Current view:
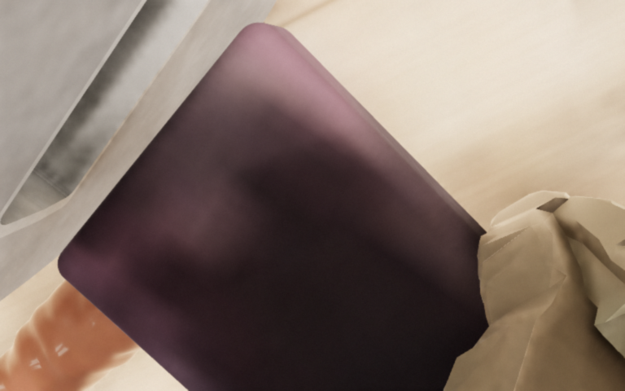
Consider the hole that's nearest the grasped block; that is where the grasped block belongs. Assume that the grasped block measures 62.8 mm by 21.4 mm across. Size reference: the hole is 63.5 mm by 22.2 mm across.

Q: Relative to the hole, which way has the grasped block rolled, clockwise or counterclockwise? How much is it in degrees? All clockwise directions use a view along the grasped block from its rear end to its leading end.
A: 7.0 degrees counterclockwise
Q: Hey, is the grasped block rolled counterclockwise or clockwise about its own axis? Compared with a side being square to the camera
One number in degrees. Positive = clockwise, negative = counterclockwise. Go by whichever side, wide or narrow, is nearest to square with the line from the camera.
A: -27.7
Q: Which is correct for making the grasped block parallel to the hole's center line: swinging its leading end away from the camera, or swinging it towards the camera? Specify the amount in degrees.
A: 0.8 degrees towards
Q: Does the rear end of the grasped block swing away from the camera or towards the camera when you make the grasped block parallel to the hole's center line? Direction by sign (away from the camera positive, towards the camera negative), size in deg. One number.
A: 0.8
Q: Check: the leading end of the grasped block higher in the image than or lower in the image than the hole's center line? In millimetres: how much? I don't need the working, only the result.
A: 3.9 mm lower
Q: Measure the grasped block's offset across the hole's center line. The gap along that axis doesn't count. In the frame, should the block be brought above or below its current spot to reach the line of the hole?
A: Above
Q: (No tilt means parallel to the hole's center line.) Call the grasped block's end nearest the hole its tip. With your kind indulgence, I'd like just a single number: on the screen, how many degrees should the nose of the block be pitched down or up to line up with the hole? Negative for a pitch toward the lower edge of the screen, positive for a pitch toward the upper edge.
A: -5.0°
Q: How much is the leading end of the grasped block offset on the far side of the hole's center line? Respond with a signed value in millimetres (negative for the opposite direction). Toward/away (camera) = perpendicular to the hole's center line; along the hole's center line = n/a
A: 3.1
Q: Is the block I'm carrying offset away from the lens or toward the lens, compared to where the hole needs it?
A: It's offset away from the lens.
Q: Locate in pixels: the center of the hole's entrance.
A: (122, 85)
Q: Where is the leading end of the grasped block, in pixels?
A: (162, 144)
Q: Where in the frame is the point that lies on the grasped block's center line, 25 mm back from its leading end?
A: (257, 236)
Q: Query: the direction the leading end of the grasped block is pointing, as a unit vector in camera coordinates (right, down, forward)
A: [-0.71, -0.70, -0.08]
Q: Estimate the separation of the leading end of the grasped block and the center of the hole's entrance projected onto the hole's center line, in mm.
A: 11.5
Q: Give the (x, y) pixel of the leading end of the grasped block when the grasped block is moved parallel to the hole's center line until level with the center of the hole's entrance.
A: (113, 105)
